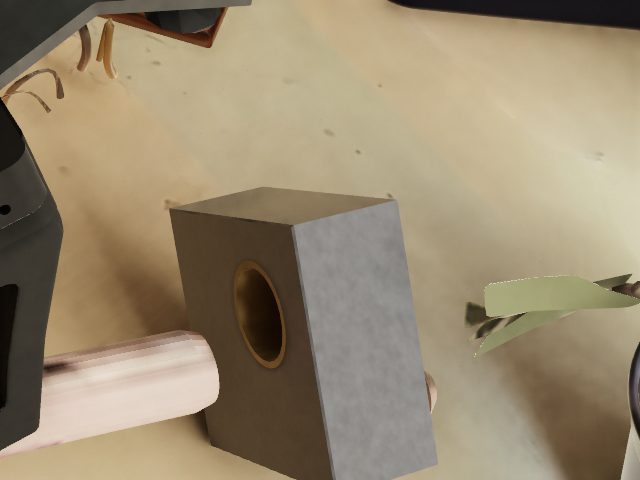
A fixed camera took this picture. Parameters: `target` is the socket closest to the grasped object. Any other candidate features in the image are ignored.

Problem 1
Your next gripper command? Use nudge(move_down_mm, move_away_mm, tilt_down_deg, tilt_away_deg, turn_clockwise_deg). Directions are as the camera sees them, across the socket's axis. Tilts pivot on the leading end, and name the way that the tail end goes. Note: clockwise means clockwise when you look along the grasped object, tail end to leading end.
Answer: nudge(-10.0, -8.7, 1, 0, 0)
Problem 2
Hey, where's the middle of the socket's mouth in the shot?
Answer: (259, 314)
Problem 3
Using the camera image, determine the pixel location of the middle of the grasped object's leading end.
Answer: (202, 367)
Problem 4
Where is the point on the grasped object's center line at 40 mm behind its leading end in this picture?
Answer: (68, 403)
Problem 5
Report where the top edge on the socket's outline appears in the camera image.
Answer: (246, 267)
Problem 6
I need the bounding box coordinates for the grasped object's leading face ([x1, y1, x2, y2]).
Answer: [185, 330, 219, 404]
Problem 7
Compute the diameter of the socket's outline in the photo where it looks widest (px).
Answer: 97 px
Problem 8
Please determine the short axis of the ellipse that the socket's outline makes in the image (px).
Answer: 40 px
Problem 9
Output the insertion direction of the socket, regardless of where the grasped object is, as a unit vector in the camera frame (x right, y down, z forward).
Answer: [0.86, -0.22, 0.45]
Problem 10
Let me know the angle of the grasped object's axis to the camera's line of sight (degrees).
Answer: 67 deg
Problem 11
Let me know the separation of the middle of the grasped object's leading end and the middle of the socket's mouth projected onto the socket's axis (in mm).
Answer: 17.0 mm
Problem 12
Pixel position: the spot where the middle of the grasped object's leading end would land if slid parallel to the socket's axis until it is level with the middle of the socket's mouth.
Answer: (256, 352)
